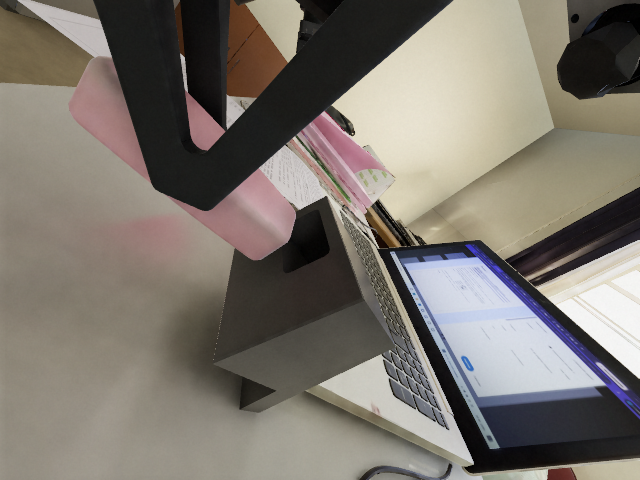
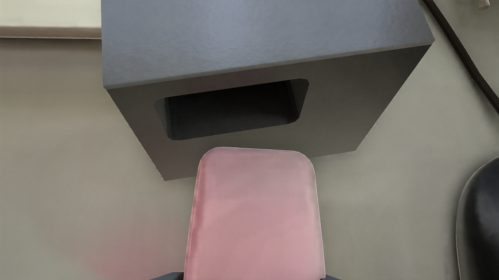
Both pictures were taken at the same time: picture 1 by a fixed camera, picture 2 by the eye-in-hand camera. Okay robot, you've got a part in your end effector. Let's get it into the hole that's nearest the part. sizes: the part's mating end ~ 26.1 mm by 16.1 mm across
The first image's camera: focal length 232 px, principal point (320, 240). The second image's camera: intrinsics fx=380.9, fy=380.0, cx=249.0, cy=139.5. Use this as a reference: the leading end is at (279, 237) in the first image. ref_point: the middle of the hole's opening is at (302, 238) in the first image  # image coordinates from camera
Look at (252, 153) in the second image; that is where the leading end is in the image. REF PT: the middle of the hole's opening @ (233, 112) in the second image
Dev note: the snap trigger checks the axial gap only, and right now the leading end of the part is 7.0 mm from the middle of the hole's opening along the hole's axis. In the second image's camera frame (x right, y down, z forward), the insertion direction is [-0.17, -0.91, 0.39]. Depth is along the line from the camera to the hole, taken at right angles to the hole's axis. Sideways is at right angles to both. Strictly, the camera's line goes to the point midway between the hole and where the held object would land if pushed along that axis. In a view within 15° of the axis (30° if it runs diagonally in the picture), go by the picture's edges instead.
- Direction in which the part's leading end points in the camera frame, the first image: [0.62, 0.65, 0.44]
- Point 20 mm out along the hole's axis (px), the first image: (273, 199)
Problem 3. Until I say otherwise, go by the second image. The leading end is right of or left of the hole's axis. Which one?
Right
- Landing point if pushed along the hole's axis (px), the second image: (246, 123)
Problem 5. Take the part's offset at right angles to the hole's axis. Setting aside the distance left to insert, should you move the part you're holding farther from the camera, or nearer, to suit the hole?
Nearer
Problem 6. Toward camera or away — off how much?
6.2 mm away from the camera.
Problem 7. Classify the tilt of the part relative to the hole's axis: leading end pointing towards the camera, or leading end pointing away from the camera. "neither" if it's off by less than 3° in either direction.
Towards
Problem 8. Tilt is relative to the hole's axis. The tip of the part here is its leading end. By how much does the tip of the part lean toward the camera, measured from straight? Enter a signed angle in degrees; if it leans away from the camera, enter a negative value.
10°
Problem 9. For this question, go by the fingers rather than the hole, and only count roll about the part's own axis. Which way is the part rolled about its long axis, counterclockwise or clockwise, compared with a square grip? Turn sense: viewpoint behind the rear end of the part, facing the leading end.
Clockwise
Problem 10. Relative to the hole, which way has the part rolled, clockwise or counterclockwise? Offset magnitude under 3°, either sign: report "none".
Clockwise
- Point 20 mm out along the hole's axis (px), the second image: (250, 210)
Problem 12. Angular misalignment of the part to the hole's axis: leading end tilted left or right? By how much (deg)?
Right, 11°
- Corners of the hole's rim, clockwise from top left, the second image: (150, 99), (311, 76), (298, 122), (170, 141)
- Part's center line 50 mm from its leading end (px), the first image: (152, 117)
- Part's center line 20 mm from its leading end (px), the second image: (251, 253)
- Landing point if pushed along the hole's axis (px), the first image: (289, 249)
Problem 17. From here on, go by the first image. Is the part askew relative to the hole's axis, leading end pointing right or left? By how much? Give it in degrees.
Right, 7°
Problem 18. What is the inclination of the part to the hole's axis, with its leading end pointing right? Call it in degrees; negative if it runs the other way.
7
